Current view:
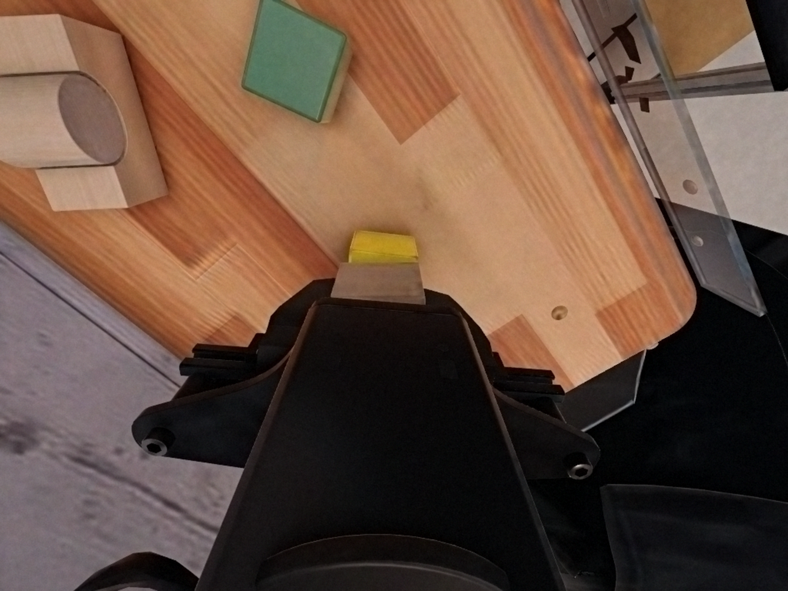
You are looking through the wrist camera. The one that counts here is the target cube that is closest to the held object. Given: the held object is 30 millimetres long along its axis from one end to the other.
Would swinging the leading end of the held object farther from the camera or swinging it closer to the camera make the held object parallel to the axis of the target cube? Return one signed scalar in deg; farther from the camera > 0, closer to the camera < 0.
1
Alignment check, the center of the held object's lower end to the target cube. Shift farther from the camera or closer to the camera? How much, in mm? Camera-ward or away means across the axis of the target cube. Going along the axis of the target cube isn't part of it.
0.4 mm farther
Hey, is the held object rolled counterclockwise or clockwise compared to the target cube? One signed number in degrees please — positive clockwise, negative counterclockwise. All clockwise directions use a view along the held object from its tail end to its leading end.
-7
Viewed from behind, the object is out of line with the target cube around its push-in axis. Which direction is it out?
Counterclockwise
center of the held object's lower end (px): (380, 295)
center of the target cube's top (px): (380, 284)
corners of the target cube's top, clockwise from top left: (348, 248), (419, 256), (409, 316), (344, 310)
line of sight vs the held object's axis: 27°
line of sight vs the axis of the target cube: 24°
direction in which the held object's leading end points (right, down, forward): [-0.01, -0.46, 0.89]
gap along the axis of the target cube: 11.7 mm
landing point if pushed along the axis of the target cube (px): (380, 283)
